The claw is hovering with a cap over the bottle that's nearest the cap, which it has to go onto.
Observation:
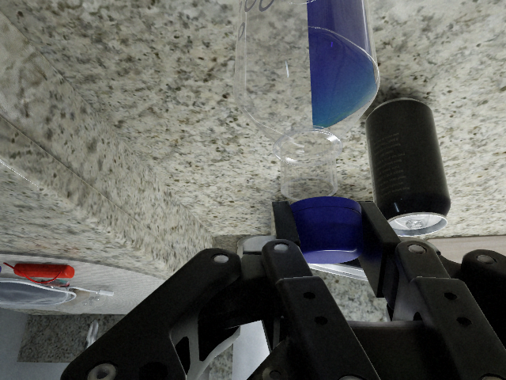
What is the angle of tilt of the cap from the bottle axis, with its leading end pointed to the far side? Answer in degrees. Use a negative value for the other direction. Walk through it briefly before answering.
If it were straight, the cap would be seen about 67° from end-on
It's seen about 71° from end-on
Its back end leans 71 - 67 = 4° to the far side, so its leading end points to the near side
Answer: -4

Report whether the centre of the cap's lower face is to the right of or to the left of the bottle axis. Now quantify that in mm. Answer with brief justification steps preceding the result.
Leading end at (322, 209), bottle at (308, 189)
Gap along the axis ≈ 14.0 mm
Pushed straight on, it lands at (321, 178)
Its miss has a component of 12.6 px right
Scale that way ≈ 2.34 px/mm
Offset = 12.6 / 2.34 = 5.4 mm
Answer: Right, 5.4 mm

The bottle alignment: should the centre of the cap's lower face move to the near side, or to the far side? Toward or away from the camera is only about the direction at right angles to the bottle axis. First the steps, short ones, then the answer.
Leading end at (322, 209), bottle at (308, 189)
Gap along the axis ≈ 14.0 mm
Pushed straight on, it lands at (321, 178)
Its miss has a component of 10.1 px to the near side
Scale that way ≈ 1.03 px/mm
Offset = 10.1 / 1.03 = 9.8 mm
Answer: Far side
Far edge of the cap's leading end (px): (322, 220)
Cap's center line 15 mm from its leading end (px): (325, 245)
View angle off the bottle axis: 64 degrees
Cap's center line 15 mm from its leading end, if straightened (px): (324, 244)
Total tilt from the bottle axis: 3 degrees
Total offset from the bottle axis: 11.2 mm
